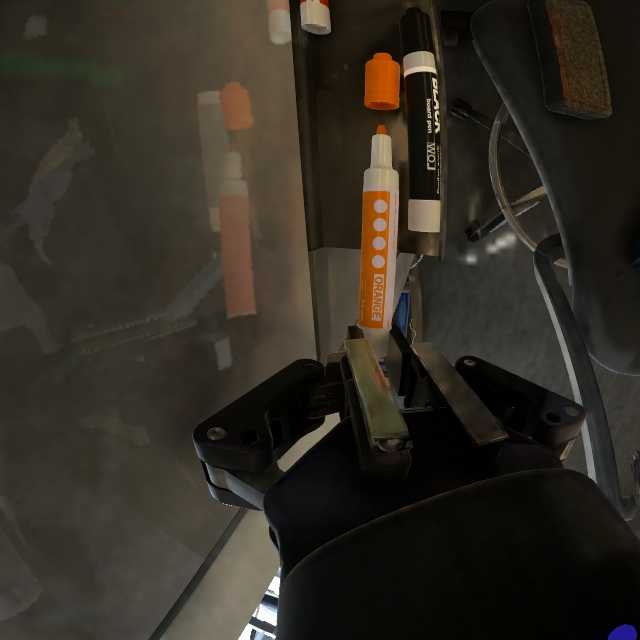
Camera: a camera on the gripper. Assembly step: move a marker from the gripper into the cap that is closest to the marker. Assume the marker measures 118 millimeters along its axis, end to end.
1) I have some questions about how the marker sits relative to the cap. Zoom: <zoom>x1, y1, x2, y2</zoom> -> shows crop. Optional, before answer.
<zoom>310, 60, 430, 180</zoom>
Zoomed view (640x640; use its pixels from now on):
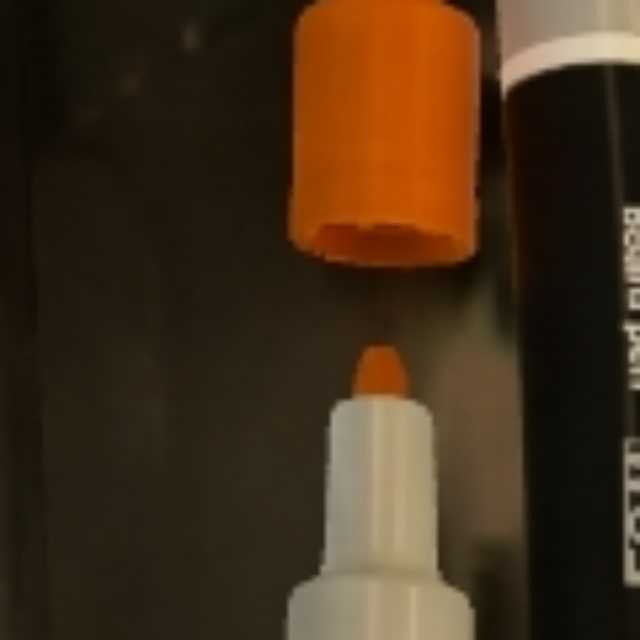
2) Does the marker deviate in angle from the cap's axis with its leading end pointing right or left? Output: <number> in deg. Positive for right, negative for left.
-2
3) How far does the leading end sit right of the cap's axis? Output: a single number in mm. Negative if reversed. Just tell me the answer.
0
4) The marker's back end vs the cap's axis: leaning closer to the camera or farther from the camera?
Closer
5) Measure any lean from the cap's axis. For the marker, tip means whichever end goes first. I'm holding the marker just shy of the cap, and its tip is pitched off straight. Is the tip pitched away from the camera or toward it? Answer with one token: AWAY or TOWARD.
AWAY
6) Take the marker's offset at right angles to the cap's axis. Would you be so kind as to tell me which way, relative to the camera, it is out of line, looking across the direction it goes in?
Toward the camera
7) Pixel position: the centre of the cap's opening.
(382, 245)
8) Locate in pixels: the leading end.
(381, 349)
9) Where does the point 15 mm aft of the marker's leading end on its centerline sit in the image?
(381, 495)
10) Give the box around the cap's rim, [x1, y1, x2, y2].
[311, 227, 453, 263]
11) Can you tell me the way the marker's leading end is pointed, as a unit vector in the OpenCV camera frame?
[0.03, -0.97, -0.24]
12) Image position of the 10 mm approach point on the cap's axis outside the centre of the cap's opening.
(379, 339)
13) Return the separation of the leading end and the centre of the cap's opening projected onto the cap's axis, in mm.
12
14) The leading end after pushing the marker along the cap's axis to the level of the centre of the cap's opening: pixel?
(385, 227)
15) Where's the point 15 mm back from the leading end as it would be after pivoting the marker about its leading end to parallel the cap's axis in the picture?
(375, 501)
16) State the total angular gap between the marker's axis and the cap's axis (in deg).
11
